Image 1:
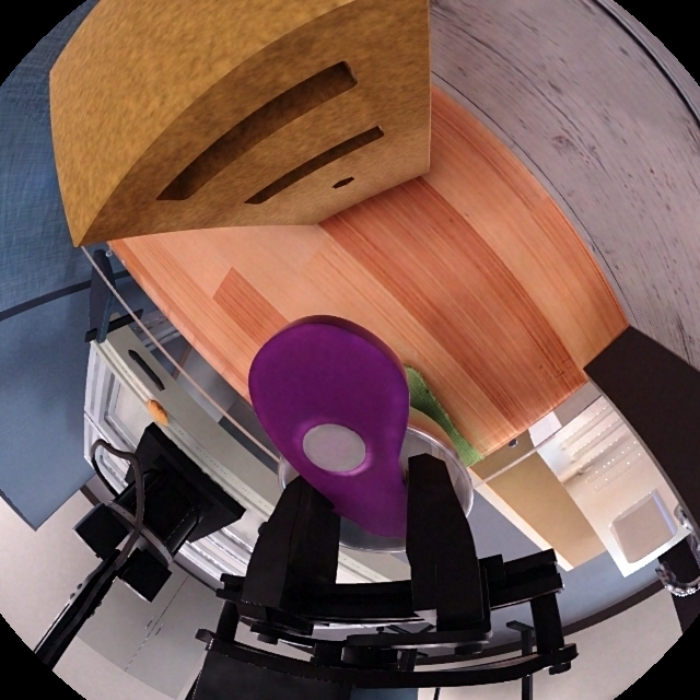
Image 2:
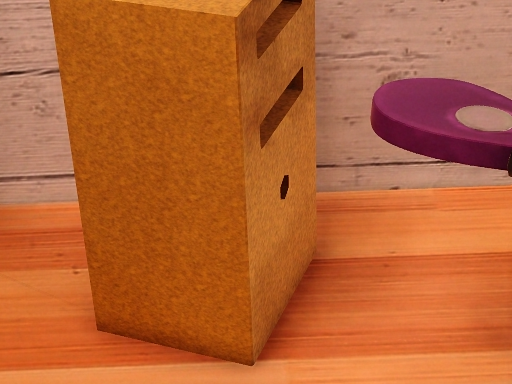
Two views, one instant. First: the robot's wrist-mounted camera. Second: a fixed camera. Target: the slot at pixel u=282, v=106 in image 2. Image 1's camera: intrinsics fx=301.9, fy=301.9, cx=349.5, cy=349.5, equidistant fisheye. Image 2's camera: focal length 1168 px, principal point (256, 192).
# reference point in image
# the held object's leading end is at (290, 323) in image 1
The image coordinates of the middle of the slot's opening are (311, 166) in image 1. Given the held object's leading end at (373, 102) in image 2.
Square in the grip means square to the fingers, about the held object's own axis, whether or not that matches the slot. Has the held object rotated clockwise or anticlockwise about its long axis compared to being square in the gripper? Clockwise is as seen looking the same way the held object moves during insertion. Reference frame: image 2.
Clockwise
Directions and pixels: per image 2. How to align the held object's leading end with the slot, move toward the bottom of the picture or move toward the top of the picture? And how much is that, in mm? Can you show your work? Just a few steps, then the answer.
Leading end at (373, 102), slot at (282, 106)
Gap along the axis ≈ 37.5 mm
Pushed straight in, it lands at (263, 85)
Its miss has a component of 17.8 px toward the top of the picture
Scale that way ≈ 2.98 px/mm
Offset = 17.8 / 2.98 = 6.0 mm
Answer: Down, 6.0 mm
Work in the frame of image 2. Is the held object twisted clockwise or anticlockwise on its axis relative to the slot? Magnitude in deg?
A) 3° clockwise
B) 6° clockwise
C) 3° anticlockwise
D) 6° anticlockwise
B
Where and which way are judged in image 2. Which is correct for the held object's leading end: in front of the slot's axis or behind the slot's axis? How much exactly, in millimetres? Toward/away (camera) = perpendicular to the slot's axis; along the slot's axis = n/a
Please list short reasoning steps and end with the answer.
Image 2: leading end at (373, 102), slot at (282, 106)
Image 1: leading end at (290, 323), slot at (311, 166)
Let g be the gap along the axis, d the offset away from image 2's camera, and s the offset downward in image 2
s ≈ -6.0 mm
In image 2 it looks 28.4 mm out along the axis: 0.95 g + 0.3 d = 28.4
In image 1 it looks -21.1 mm across the axis (right is positive): 0.96 d - 0.3 s = -21.1
Solving: g = 37.4 mm, d = -23.9 mm
Answer: In front, 23.9 mm
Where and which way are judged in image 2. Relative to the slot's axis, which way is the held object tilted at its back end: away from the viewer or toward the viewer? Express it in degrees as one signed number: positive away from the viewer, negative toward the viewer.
0
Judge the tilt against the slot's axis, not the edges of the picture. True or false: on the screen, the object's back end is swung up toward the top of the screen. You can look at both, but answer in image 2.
False
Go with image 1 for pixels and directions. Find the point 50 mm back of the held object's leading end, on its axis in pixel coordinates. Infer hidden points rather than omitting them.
(367, 470)
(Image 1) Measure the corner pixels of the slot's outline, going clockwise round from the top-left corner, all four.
(241, 203), (379, 124), (385, 136), (259, 204)
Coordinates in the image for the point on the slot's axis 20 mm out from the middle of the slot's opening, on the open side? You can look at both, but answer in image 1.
(341, 227)
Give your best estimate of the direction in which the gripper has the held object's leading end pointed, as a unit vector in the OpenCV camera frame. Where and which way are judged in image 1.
[-0.40, -0.87, -0.30]
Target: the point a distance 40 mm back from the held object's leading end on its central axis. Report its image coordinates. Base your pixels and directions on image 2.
(498, 127)
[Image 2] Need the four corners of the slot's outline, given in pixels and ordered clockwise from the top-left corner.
(302, 64), (303, 90), (260, 151), (259, 124)
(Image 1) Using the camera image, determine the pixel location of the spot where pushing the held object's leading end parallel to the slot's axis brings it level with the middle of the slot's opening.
(228, 191)
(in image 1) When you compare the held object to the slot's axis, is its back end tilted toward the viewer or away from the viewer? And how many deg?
Away, 3°
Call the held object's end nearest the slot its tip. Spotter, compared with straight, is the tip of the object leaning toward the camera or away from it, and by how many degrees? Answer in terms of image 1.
Toward the camera, 3°
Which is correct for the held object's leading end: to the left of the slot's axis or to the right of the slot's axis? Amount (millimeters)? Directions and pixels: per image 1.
Left, 22.6 mm
